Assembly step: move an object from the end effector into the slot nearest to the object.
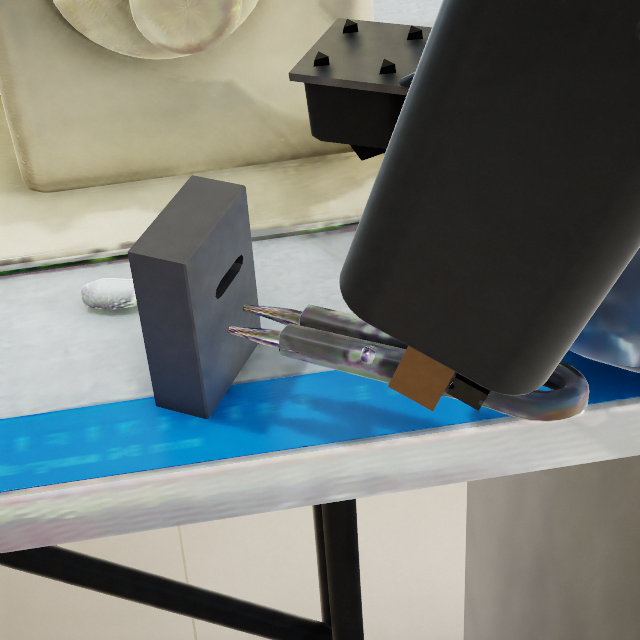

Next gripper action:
Shift the object 10.9 mm up in the image and 5.1 mm away from the camera. Then guide it straight in.
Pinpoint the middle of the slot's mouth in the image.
(229, 276)
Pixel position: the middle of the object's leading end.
(236, 317)
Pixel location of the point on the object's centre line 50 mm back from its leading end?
(405, 358)
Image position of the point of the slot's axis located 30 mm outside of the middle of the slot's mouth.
(327, 298)
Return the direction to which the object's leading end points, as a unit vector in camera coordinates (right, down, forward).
[-0.92, -0.22, 0.32]
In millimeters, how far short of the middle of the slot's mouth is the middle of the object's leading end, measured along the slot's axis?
6.8 mm
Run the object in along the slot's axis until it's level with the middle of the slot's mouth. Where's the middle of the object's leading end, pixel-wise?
(214, 312)
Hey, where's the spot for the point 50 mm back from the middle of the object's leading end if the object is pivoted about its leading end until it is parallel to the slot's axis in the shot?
(405, 356)
